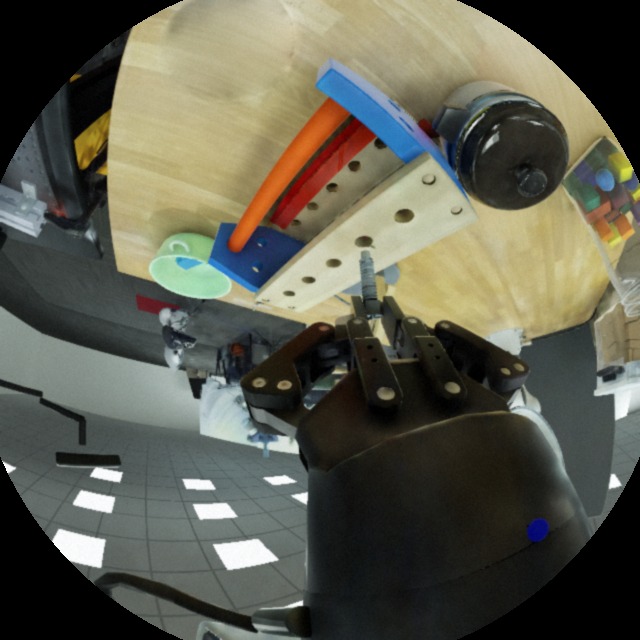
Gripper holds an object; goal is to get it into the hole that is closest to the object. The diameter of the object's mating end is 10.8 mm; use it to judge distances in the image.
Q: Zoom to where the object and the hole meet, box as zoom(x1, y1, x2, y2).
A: zoom(330, 220, 430, 320)
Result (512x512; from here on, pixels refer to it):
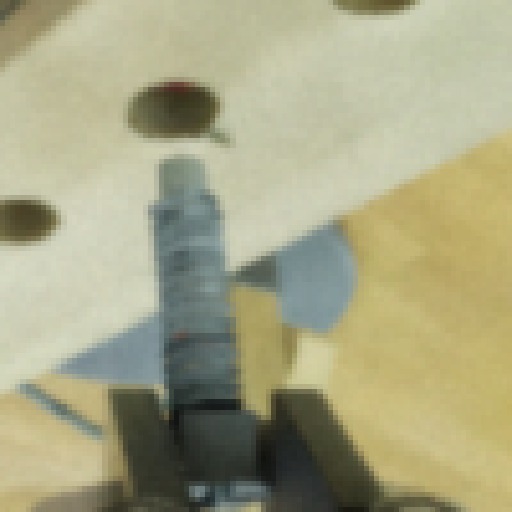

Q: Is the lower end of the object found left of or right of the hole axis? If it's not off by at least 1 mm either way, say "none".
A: none

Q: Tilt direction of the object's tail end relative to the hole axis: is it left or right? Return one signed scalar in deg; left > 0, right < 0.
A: -1

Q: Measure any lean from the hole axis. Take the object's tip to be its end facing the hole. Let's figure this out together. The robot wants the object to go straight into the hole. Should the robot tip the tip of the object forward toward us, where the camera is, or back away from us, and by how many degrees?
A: Back away from us, 9 degrees.

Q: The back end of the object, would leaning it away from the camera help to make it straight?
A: No
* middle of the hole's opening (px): (174, 112)
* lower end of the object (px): (180, 163)
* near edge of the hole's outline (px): (171, 83)
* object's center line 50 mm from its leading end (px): (212, 489)
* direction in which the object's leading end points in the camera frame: [-0.03, -0.98, 0.20]
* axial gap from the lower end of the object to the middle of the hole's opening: 10 mm
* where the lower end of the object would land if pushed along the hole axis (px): (175, 110)
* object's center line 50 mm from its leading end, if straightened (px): (202, 473)
